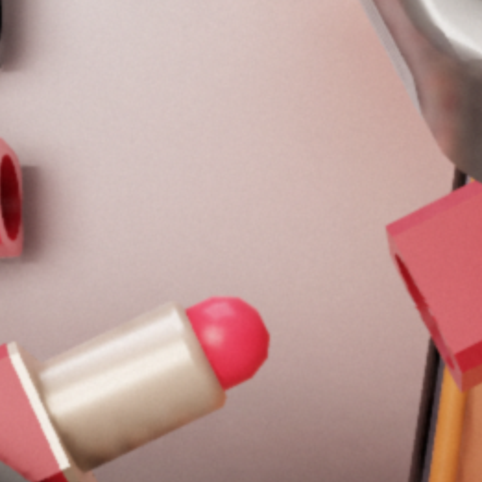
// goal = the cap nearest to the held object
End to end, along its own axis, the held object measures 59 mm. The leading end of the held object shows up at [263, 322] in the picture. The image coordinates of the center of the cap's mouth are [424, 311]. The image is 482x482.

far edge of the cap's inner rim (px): [420, 313]
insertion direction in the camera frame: [0.89, -0.45, -0.04]
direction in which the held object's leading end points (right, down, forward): [0.90, -0.43, -0.01]
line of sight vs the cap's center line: 86°
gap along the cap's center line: 18.8 mm
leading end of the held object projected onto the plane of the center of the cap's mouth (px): [392, 256]
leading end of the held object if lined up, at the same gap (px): [291, 379]
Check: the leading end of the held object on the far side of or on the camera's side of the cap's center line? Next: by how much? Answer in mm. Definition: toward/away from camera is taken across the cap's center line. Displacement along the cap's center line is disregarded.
Unclear from this view: somewhere between 0.0 mm and 14.0 mm to the far side. A closer look or another angle would help.
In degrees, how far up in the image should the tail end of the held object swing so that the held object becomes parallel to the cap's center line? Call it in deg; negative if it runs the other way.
-1
